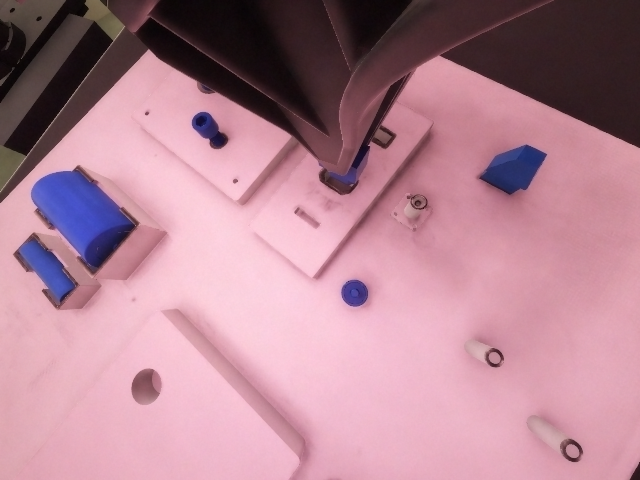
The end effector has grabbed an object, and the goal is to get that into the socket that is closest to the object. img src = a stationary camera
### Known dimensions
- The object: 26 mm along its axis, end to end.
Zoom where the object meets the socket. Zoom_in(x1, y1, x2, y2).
zoom_in(280, 120, 380, 220)
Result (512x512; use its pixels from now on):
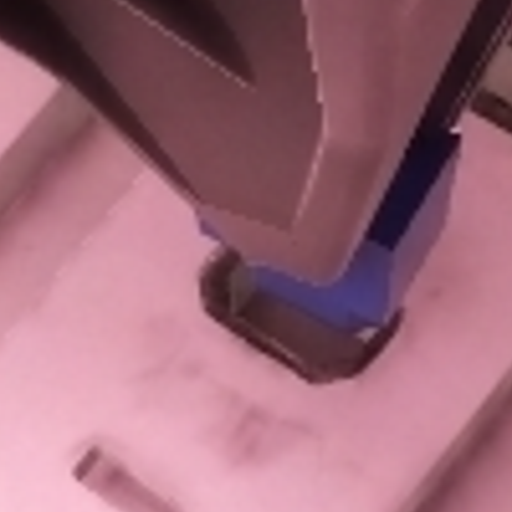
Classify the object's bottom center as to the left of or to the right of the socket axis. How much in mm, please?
3 mm right
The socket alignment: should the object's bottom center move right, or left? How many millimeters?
3 mm left
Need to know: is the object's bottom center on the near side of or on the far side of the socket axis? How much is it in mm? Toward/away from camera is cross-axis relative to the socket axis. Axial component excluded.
1 mm to the near side
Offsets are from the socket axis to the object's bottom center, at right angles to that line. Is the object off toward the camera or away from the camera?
toward the camera
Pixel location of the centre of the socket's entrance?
(296, 305)
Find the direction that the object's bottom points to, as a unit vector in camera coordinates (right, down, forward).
[0.10, 0.17, 0.98]
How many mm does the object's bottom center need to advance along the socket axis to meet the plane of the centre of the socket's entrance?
9 mm
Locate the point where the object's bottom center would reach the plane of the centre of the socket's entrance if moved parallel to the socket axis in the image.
(323, 313)
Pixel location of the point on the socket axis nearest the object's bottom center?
(292, 269)
